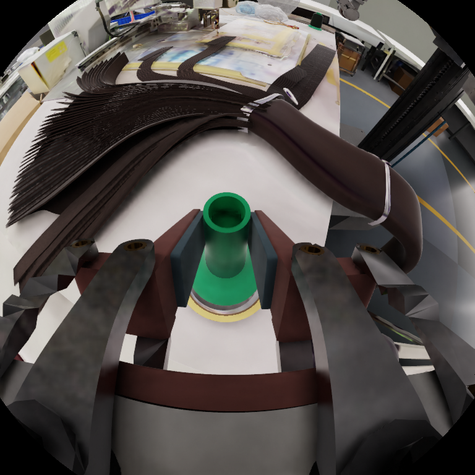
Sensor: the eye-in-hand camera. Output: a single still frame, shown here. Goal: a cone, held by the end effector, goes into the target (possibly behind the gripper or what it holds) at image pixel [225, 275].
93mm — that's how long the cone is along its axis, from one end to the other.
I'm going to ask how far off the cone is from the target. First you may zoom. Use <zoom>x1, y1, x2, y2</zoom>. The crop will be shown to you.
<zoom>160, 200, 330, 370</zoom>
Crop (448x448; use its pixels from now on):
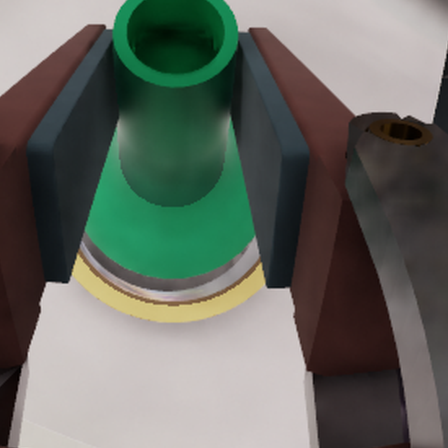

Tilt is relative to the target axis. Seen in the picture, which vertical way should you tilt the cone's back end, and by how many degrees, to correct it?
Down, 10°

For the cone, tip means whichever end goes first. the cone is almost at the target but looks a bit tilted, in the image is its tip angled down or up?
its tip is angled down.

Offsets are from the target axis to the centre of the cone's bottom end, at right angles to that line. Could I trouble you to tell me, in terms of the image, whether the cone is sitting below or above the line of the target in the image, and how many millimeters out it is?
Above, 7 mm

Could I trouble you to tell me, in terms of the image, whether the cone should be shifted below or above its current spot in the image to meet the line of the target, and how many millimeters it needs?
Below, 7 mm
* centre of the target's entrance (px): (171, 199)
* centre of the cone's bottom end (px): (171, 178)
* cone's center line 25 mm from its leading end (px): (172, 155)
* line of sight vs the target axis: 3 degrees
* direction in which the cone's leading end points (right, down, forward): [-0.07, 0.41, 0.91]
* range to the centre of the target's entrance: 19.5 cm
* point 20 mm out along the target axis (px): (172, 196)
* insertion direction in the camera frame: [-0.07, 0.24, 0.97]

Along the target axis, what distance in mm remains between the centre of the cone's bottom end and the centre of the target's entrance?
Unclear from nearly end-on: probably 12 to 33 mm. A look from the side would settle it.
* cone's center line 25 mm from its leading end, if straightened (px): (172, 170)
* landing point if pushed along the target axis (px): (171, 181)
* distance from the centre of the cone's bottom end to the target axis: 7 mm
